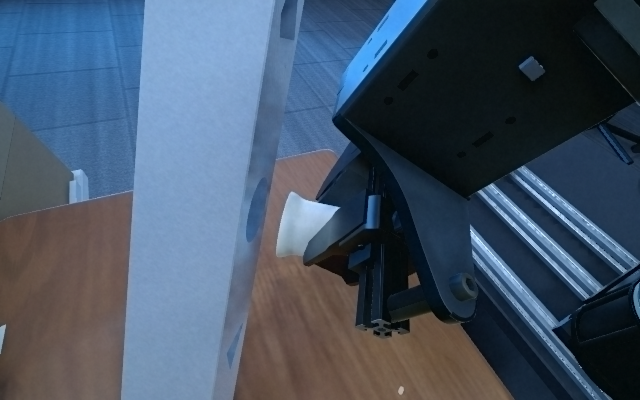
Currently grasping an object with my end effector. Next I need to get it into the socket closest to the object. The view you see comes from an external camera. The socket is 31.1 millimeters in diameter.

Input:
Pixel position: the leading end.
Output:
(284, 223)

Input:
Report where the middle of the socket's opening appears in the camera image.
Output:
(257, 209)

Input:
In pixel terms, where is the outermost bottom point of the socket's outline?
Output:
(249, 242)

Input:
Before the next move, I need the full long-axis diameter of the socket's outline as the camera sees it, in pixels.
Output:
68 px

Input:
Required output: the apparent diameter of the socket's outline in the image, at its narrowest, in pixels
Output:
14 px

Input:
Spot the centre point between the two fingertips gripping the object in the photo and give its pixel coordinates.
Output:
(325, 237)

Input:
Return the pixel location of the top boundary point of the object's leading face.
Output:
(291, 191)

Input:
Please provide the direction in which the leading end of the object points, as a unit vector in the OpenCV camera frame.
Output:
[-0.98, -0.20, 0.02]

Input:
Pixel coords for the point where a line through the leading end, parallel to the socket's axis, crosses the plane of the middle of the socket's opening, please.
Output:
(254, 216)

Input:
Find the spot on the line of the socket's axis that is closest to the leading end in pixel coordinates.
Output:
(287, 216)

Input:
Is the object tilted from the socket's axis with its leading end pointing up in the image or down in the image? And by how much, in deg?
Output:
Down, 1 deg

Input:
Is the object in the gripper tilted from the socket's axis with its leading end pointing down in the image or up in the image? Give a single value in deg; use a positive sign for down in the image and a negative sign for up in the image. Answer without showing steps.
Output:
1

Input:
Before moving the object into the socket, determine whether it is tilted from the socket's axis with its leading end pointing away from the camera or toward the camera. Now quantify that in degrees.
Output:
Away, 1 deg

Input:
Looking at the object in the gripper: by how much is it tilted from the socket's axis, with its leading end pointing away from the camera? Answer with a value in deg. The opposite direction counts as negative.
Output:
1

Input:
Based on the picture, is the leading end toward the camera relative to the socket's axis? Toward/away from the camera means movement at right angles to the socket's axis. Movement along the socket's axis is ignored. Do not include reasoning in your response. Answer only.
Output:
Yes

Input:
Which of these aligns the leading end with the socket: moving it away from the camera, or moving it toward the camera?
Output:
Away
